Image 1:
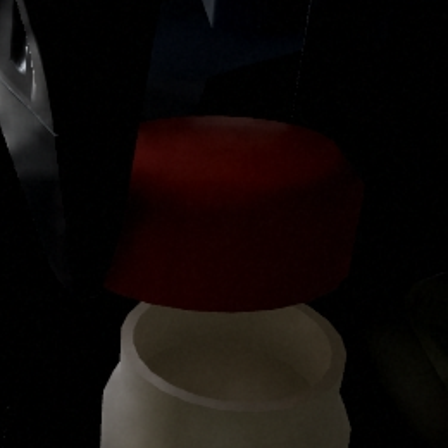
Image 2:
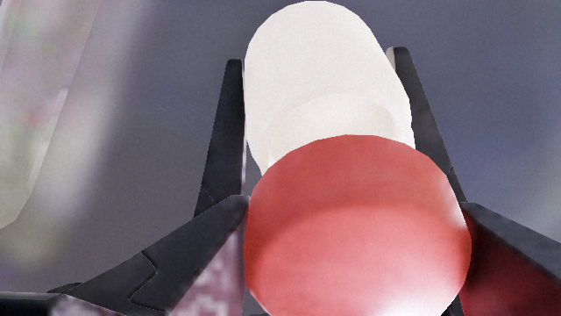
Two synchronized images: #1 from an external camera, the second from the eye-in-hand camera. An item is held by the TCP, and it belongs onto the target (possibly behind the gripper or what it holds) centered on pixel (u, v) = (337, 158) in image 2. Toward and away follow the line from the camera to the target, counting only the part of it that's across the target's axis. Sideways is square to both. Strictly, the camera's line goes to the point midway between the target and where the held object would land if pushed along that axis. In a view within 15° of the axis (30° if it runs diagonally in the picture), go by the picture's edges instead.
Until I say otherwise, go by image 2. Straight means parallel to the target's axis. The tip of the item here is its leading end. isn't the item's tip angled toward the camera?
yes
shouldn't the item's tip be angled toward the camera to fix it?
no
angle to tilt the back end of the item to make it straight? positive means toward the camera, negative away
+3.6°
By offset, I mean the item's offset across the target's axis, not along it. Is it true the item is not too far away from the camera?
No
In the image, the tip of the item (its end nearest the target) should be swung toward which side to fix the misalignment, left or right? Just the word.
left
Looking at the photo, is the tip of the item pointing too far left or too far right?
It's pointing too far right.
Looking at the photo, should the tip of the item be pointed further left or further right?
It should be pointed further left.
